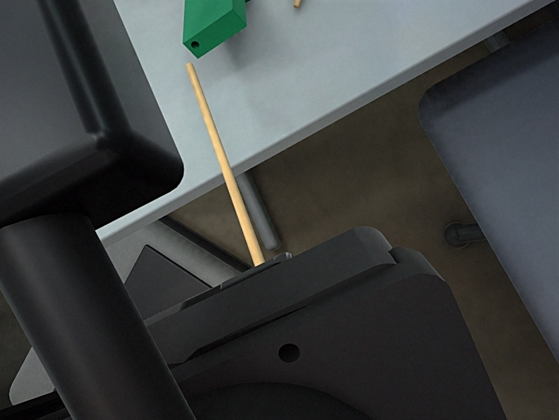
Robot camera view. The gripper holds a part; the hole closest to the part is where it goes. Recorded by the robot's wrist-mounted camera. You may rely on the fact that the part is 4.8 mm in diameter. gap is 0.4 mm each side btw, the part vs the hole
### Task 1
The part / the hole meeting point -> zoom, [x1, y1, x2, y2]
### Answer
[110, 0, 240, 130]
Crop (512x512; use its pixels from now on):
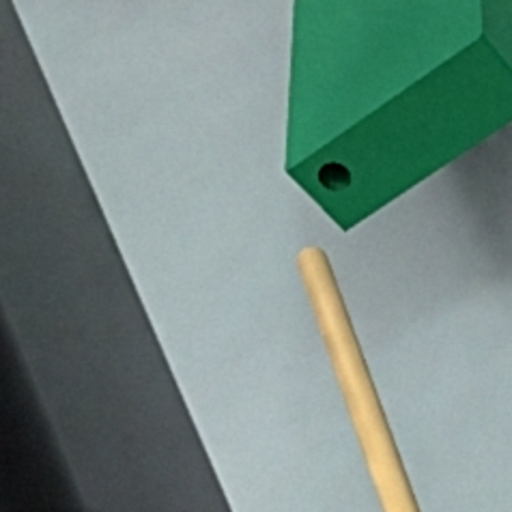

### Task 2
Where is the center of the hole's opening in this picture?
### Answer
(334,176)

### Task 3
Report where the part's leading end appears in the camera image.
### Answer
(311,258)

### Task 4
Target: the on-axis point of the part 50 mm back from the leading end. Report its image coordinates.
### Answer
(389,478)

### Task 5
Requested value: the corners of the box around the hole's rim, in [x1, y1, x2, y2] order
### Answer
[317, 162, 351, 190]

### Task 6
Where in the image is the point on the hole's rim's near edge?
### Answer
(335,162)

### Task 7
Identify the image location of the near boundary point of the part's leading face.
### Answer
(311,245)

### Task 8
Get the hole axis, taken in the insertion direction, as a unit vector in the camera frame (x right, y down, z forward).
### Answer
[-0.09, -0.82, 0.56]

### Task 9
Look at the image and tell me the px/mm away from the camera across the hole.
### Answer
5.1

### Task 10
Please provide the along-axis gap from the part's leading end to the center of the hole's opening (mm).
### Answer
32 mm

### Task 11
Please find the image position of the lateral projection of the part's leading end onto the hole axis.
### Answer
(331,301)

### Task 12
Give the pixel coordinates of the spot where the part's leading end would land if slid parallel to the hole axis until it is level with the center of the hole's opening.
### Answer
(316,133)

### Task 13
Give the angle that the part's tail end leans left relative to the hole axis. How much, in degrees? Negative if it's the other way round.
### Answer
-14

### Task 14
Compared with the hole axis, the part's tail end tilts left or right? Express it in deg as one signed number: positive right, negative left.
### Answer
14

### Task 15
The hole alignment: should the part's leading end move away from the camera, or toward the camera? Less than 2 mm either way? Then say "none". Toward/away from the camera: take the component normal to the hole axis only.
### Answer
Away

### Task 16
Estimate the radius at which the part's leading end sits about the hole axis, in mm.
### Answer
8 mm
